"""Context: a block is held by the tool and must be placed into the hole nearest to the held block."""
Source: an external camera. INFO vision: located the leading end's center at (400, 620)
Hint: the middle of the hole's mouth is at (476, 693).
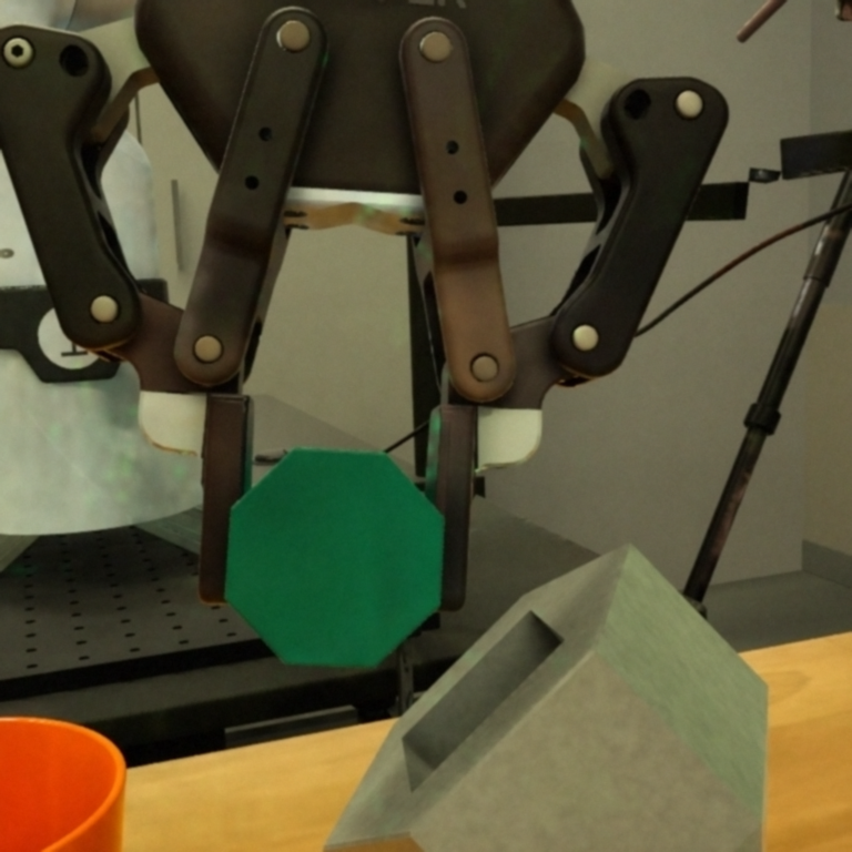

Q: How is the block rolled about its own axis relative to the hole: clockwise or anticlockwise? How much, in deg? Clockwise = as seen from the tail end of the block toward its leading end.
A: anticlockwise, 0.7°
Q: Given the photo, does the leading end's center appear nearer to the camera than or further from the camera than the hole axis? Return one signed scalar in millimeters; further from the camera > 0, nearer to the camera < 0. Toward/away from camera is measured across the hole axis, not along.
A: -10.4
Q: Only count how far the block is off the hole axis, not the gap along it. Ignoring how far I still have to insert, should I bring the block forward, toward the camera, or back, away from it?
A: I should bring it back.
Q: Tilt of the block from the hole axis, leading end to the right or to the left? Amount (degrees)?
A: left, 1.4°
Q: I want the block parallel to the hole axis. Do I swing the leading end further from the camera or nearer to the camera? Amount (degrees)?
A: nearer, 1.0°
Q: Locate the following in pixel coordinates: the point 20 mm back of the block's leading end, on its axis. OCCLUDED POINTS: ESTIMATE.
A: (329, 543)
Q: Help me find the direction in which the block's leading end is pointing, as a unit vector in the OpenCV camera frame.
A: [0.68, 0.74, 0.04]
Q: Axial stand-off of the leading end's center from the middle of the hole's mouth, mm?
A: 22.4 mm
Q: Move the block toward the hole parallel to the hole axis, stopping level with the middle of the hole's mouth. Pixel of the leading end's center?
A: (482, 704)
